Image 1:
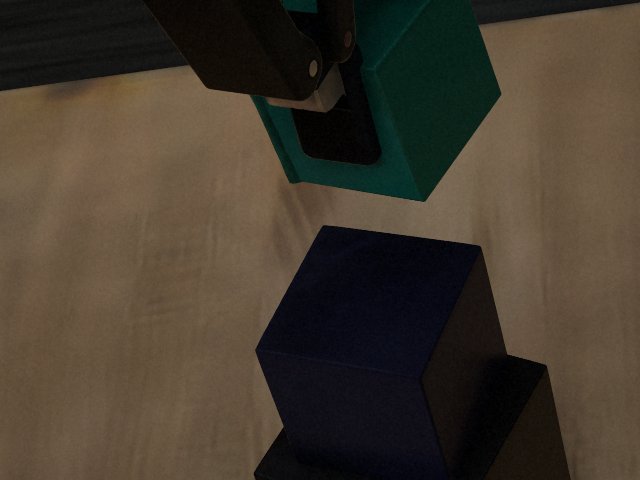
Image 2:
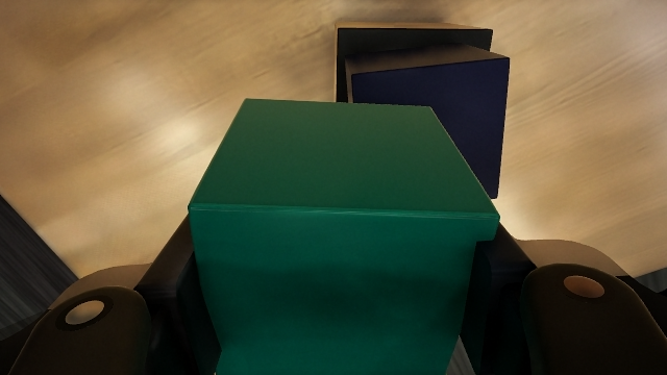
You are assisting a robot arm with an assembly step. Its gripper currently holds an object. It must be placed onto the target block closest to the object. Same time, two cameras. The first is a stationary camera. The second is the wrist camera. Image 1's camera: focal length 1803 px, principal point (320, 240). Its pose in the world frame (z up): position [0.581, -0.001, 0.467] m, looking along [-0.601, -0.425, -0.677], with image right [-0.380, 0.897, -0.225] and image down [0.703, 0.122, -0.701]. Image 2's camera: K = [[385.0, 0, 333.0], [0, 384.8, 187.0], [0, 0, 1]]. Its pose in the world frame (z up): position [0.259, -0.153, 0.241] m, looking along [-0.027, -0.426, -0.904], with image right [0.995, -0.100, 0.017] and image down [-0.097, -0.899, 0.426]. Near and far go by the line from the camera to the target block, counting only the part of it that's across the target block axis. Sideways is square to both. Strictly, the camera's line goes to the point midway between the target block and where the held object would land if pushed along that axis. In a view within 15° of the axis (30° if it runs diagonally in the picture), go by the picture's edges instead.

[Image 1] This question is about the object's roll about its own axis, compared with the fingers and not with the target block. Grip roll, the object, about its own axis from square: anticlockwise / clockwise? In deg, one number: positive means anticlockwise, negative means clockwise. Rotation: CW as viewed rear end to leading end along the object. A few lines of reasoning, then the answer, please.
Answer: Across its leading end, its midline runs from (328, 129) to (464, 148)
Square in the fingers, that would run from (323, 136) to (468, 141)
So it's rolled about 7° clockwise
Final answer: -7

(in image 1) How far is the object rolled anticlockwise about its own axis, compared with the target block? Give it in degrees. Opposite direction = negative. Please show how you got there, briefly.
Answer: Across its leading end, its midline runs from (328, 129) to (464, 148)
Matched to the target block, that would run from (322, 137) to (469, 140)
So it's rolled about 9° clockwise
Final answer: -9

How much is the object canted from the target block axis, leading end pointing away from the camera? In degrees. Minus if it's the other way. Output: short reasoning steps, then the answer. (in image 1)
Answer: Leading end at (394, 138)
30 mm back along its center line: (360, 53)
If it were straight, that would be at (372, 54)
The difference has a component of 4.9 px further from the camera
At about 2.31 px/mm, that's 4.9 / 2.31 = 2.1 mm
Its rear end leans asin(2.1 / 30) = 4° that way, so its leading end points nearer to the camera
Final answer: -4

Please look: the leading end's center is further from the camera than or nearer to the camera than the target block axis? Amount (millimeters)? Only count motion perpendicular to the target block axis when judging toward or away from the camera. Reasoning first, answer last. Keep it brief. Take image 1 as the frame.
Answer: Image 1: leading end at (394, 138), target block at (368, 296)
Image 2: leading end at (334, 183), target block at (430, 141)
Let g be the gap along the axis, d the offset away from image 1's camera, and s the offset to the right in image 1
s ≈ 18.7 mm
In image 1 it looks 39.3 mm out along the axis: 0.71 g + 0.7 d - 0.02 s = 39.3
In image 2 it looks -26.2 mm across the axis (right is positive): -1.0 d + 0.03 s = -26.2
Solving: g = 29.5 mm, d = 26.8 mm
Final answer: further, 26.8 mm

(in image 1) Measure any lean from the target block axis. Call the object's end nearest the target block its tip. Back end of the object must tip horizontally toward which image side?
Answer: Right

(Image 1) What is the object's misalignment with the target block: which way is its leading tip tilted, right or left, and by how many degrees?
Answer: Right, 5 degrees
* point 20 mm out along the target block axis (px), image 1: (353, 245)
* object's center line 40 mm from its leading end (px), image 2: (338, 299)
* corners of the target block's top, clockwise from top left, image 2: (350, 73), (512, 56), (498, 200), (361, 213)
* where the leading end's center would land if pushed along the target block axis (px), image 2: (333, 147)
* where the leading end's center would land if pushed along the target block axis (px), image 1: (414, 214)
